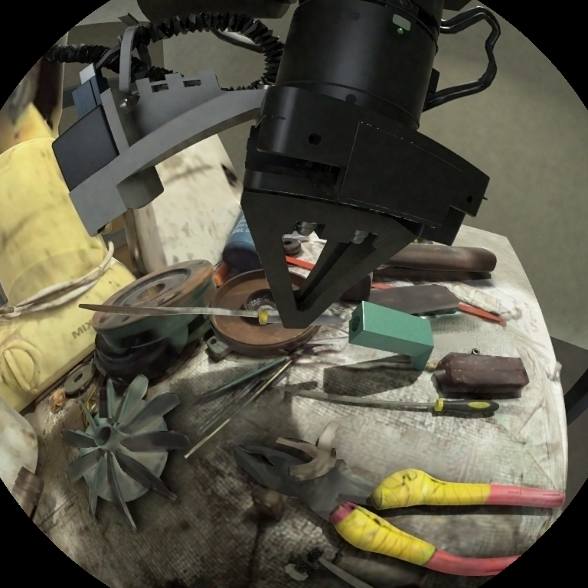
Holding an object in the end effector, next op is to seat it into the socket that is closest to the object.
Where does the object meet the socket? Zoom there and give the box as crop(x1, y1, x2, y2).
crop(300, 270, 400, 370)
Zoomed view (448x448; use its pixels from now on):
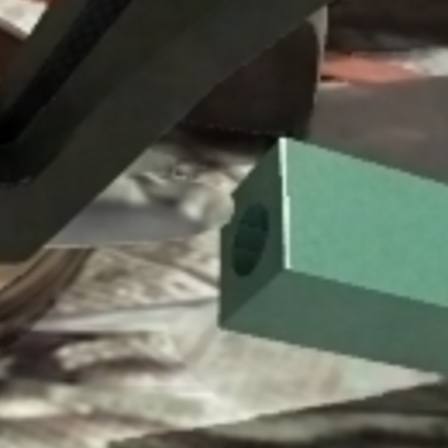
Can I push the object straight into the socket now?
Not yet. Swing the object's back end 13° toward the top of the picture and 6° to the far side, pivoting on its leading end. Move the object 3.4 mm toward the bottom of the picture and 1.3 mm to the near side. Then push it straight in.
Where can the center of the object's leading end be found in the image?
[228, 207]
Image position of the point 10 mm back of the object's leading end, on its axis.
[161, 207]
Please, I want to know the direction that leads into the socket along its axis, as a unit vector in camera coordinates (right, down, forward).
[0.96, 0.26, 0.14]
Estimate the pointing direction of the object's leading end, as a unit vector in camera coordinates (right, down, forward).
[0.97, 0.03, 0.25]
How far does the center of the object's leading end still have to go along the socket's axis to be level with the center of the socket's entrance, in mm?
3.7 mm
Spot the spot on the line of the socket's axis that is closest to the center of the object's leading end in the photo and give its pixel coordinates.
[225, 233]
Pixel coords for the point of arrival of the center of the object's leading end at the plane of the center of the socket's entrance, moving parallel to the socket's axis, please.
[252, 214]
